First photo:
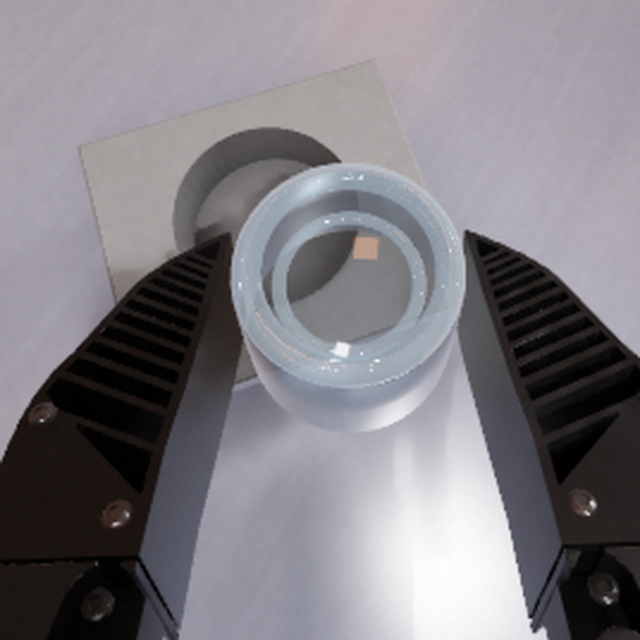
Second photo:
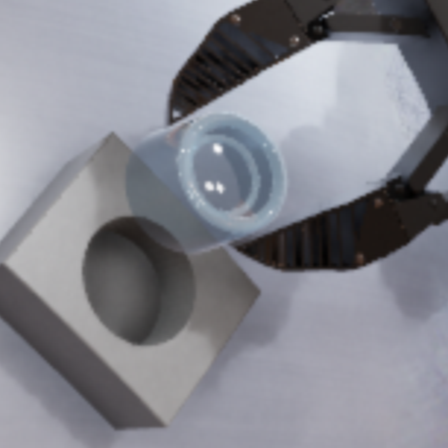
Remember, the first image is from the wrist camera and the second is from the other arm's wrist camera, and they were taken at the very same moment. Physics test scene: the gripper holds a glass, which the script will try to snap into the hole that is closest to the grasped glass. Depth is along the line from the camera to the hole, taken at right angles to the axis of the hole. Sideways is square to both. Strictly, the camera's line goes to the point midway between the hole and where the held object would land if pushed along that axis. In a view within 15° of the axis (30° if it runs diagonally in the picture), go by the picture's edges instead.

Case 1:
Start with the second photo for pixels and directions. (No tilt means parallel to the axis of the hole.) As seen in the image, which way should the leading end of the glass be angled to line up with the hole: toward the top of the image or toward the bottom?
bottom

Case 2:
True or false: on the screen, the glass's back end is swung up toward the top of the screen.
False

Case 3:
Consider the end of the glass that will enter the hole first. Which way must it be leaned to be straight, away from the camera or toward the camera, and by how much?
Toward the camera, 10°

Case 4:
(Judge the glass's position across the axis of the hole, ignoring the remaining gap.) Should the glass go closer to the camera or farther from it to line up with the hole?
Closer

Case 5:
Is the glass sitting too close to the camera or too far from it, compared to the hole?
Too far

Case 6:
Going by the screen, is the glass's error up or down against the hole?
The error is up on the screen.

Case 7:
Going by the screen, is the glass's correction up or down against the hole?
The correction is down on the screen.
